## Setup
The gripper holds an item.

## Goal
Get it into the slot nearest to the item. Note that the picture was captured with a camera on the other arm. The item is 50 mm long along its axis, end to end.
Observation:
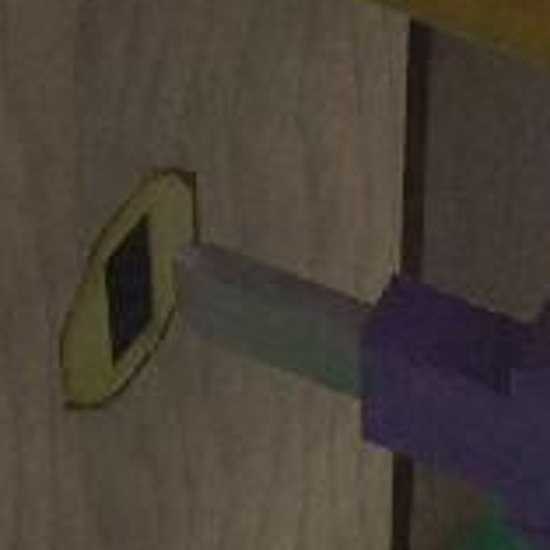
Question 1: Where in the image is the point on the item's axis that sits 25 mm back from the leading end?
(508, 408)
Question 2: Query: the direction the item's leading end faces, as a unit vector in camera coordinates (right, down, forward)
[-0.89, -0.35, 0.29]
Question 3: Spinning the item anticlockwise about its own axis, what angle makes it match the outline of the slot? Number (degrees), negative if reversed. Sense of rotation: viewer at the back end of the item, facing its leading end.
-12
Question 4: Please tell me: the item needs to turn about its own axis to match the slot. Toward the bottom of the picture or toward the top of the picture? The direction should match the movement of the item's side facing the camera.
up
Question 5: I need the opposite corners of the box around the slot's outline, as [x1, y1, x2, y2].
[109, 218, 148, 354]
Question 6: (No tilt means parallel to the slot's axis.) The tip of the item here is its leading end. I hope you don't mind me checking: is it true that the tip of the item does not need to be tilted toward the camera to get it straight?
Yes
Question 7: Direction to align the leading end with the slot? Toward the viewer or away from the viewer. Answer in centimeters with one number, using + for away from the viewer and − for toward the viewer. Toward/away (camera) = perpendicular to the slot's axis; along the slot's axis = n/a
0.8
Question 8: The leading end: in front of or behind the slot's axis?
in front
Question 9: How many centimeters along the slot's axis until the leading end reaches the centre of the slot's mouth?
0.6 cm
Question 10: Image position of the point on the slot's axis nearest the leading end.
(200, 322)
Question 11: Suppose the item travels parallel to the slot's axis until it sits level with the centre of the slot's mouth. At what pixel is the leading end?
(102, 246)
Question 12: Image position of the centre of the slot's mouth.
(129, 290)
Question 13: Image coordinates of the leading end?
(175, 279)
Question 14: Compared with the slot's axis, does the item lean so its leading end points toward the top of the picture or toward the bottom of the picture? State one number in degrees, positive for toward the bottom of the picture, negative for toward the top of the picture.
2
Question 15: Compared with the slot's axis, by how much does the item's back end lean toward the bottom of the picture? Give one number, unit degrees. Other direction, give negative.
-2
